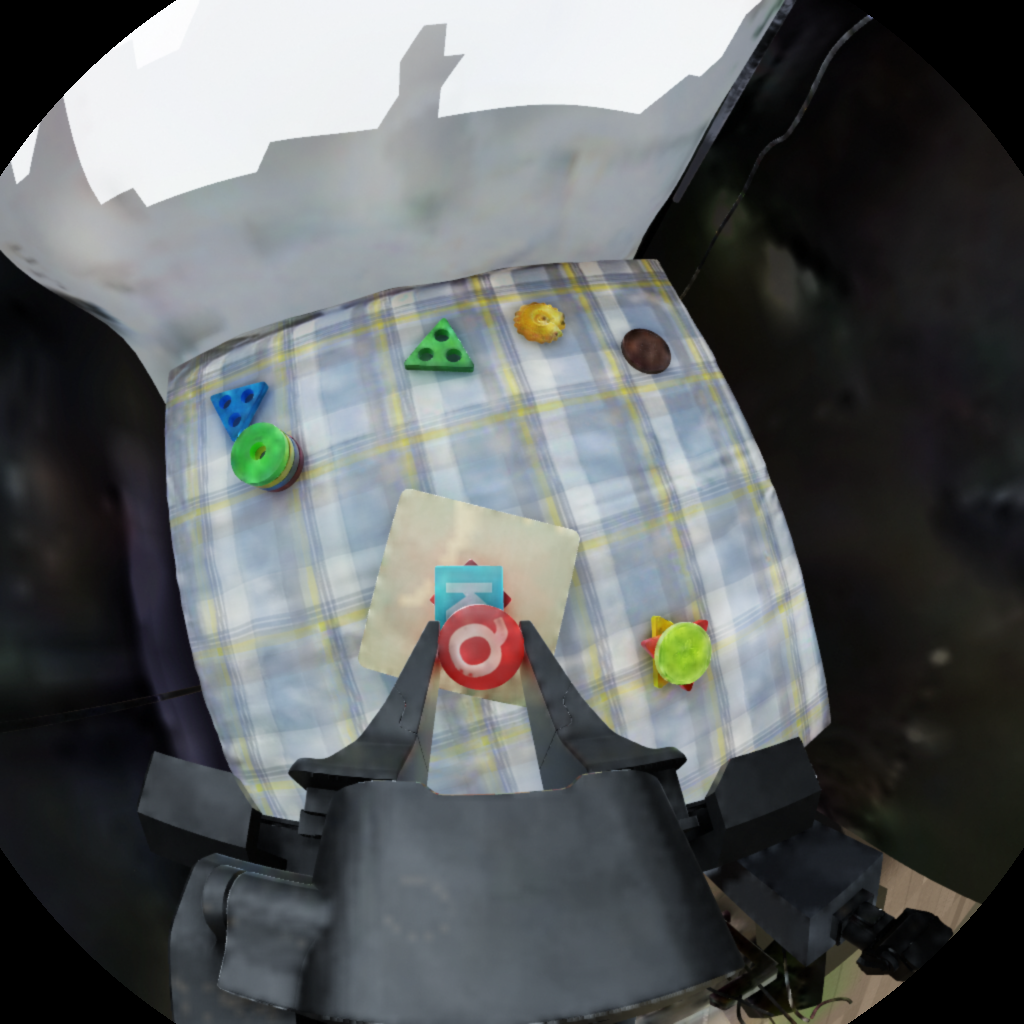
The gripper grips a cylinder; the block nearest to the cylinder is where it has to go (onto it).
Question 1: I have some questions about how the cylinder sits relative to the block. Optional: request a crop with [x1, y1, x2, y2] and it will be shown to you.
[330, 510, 560, 740]
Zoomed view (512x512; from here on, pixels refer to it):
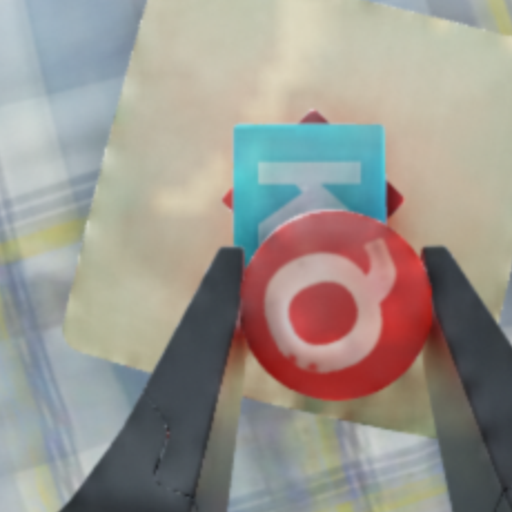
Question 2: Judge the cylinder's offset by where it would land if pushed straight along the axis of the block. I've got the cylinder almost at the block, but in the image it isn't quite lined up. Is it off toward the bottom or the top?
bottom
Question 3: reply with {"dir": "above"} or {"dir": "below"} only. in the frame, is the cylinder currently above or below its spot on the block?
{"dir": "below"}
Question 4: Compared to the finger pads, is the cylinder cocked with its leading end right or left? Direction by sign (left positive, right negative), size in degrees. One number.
0
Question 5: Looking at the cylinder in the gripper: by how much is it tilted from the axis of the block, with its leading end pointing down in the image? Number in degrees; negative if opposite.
0
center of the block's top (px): (309, 200)
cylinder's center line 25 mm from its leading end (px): (335, 305)
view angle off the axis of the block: 1°
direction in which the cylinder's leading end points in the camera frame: [-0.11, 0.21, 0.97]
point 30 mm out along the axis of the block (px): (312, 202)
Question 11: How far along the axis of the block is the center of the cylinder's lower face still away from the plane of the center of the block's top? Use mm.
Unclear from nearly end-on: probably 0 to 12 mm. A side view would help.
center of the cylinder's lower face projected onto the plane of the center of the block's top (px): (329, 289)
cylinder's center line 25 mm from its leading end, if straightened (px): (335, 306)
